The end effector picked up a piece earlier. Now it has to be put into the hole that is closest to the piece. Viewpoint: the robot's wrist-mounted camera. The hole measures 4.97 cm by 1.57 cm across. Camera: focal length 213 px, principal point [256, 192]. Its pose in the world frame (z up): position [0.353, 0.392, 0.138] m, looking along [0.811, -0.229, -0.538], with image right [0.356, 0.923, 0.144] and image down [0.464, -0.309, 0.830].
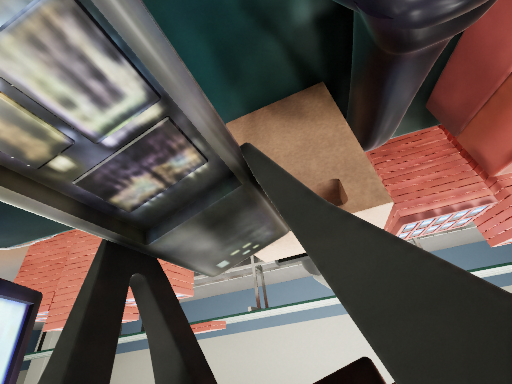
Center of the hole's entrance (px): [296, 204]
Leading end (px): [249, 245]
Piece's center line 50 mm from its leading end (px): [183, 195]
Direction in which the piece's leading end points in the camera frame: [0.39, 0.51, 0.76]
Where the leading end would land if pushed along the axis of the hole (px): [252, 247]
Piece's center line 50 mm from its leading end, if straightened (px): [187, 203]
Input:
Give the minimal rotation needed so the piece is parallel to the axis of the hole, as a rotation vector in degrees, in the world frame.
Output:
[0, 4, -2]
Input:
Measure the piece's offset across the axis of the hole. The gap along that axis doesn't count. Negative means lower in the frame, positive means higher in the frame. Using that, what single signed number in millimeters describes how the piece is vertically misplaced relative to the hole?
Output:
-20.5 mm
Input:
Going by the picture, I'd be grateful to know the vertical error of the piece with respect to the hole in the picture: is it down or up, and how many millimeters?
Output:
Down, 20.5 mm
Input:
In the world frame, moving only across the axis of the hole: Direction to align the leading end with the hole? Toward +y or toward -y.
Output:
+y
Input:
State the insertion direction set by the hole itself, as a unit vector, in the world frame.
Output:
[1.00, 0.00, 0.00]
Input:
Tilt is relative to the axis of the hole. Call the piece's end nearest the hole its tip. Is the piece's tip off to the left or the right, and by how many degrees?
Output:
The right, 2°
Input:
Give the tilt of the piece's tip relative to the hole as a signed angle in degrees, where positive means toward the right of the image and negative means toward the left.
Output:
+2°
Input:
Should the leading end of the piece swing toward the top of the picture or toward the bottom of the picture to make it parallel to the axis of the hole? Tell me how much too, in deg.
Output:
Up, 4°
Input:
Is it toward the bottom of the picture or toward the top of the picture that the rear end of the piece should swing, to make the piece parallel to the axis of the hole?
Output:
Down
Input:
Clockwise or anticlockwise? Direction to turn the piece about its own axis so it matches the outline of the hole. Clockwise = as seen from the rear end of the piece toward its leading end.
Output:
Clockwise
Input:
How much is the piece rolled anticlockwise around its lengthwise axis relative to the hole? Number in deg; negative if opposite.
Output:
16
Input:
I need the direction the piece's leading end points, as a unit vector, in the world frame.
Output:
[1.00, 0.03, 0.07]
